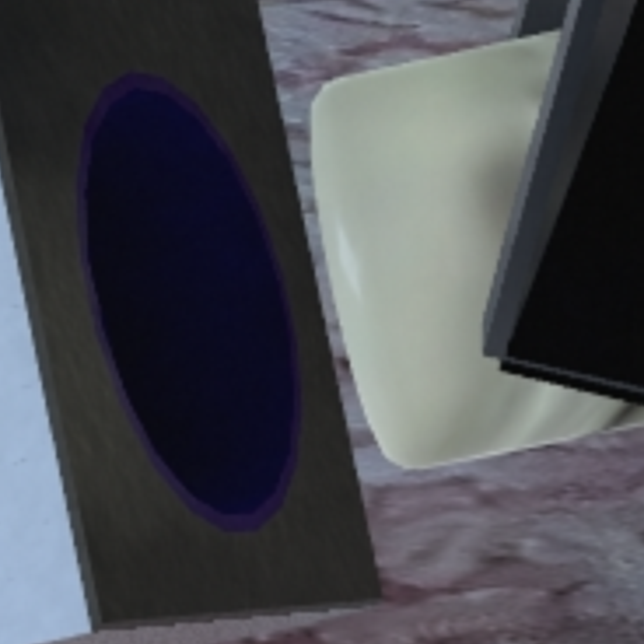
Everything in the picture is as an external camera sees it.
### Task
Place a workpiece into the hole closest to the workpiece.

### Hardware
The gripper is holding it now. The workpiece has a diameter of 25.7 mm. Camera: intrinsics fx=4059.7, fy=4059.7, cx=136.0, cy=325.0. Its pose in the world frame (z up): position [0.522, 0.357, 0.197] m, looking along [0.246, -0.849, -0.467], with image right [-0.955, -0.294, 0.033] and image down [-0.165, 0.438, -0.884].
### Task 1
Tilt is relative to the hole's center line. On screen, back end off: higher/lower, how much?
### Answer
Lower, 3°

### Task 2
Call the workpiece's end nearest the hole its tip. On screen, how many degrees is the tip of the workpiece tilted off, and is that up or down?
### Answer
3°, up

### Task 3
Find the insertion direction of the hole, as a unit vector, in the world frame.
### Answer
[0.90, 0.00, -0.43]

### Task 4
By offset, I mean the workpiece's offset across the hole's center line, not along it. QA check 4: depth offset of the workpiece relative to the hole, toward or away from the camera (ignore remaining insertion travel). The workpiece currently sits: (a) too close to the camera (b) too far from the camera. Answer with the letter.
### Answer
a

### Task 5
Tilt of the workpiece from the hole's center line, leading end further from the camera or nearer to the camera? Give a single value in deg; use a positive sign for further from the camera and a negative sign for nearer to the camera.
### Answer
-16

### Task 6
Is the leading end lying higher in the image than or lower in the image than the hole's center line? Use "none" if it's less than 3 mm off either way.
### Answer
none

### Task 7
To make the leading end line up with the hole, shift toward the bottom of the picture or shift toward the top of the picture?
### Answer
up

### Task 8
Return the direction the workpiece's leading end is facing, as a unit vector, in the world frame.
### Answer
[0.93, 0.24, -0.28]

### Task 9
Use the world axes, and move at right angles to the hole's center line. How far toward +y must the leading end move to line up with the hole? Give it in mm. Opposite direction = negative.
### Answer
-1.7

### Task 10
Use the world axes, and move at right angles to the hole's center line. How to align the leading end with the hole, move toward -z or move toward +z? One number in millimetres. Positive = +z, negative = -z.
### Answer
0.7

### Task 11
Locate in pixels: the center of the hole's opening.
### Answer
(193, 301)

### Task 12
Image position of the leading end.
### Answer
(349, 280)

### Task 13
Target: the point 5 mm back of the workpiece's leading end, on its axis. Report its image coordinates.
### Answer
(424, 264)

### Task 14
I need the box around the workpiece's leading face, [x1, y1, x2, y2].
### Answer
[303, 87, 393, 471]

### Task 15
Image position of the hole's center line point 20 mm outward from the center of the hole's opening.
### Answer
(467, 227)

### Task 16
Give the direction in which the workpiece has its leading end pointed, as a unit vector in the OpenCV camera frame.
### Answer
[-0.97, 0.20, 0.16]

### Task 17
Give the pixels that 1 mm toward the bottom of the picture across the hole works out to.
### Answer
15.0

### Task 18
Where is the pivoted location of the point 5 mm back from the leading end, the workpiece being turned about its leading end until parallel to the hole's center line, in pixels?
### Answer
(419, 261)
